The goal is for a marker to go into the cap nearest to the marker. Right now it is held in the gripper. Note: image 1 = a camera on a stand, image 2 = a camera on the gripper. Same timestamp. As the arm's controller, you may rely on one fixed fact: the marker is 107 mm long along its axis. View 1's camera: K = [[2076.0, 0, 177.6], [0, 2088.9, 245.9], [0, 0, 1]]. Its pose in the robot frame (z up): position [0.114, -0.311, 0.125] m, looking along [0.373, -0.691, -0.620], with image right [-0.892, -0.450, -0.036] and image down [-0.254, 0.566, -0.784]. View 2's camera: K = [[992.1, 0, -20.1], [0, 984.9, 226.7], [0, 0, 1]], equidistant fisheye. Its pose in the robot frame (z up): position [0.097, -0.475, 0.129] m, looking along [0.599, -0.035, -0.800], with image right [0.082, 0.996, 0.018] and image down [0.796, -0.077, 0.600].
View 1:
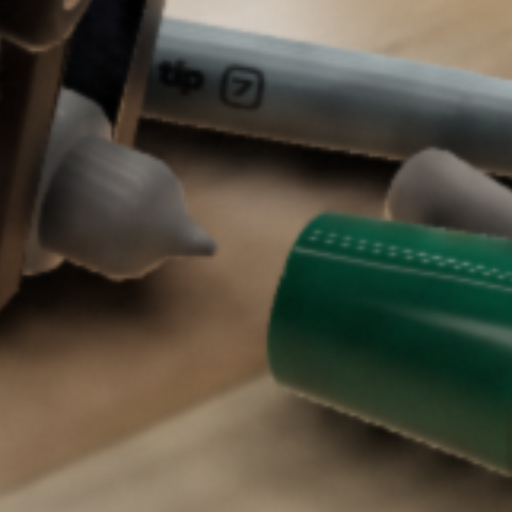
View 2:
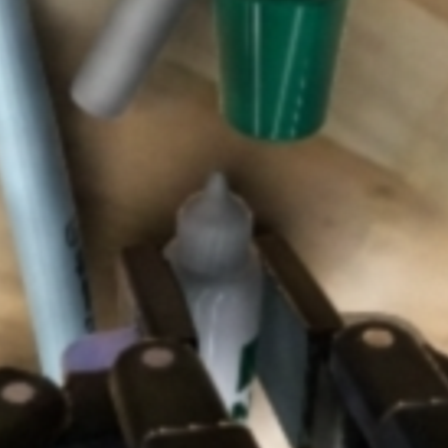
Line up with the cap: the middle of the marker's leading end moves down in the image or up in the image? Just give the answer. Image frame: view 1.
down

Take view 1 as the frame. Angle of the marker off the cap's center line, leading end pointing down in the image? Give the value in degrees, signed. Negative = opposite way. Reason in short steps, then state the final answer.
Leading end at (216, 251)
10 mm back along its center line: (121, 210)
If it were straight, that would be at (119, 223)
The difference has a component of 13.0 px up in the image
At about 10.78 px/mm, that's 13.0 / 10.78 = 1.2 mm
Its back end leans asin(1.2 / 10) = 7° that way, so its leading end points down in the image
=> 7

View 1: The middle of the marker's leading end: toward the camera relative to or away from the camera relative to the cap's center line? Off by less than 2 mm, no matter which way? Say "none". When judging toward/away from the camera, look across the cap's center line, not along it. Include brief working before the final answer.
View 1: leading end at (216, 251), cap at (304, 298)
View 2: leading end at (217, 170), cap at (273, 114)
Let g be the gap along the axis, d the offset away from view 1's camera, and s the offset downward in view 1
s ≈ -1.8 mm
In view 1 it looks 8.9 mm out along the axis: 0.95 g - 0.31 d = 8.9
In view 2 it looks -7.7 mm across the axis (right is positive): -0.91 d + 0.41 s = -7.7
Solving: g = 11.9 mm, d = 7.7 mm
=> away

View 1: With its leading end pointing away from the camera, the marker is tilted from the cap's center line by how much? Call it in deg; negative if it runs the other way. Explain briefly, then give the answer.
Leading end at (216, 251)
10 mm back along its center line: (121, 210)
If it were straight, that would be at (119, 223)
The difference has a component of 2.6 px toward the camera
At about 4.27 px/mm, that's 2.6 / 4.27 = 0.6 mm
Its back end leans asin(0.6 / 10) = 3° that way, so its leading end points away from the camera
=> 3
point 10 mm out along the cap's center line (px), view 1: (200, 267)
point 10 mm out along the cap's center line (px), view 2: (267, 171)
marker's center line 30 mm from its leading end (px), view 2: (205, 330)
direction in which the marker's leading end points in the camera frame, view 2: [-0.05, -0.87, -0.49]
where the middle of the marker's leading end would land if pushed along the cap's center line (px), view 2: (221, 103)
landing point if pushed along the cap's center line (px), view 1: (335, 286)

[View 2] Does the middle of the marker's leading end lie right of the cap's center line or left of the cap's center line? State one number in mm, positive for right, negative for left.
-7.6

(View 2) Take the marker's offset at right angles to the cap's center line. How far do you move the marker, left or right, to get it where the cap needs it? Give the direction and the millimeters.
7.6 mm right

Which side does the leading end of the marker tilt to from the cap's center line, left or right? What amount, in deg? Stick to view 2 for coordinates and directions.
0°
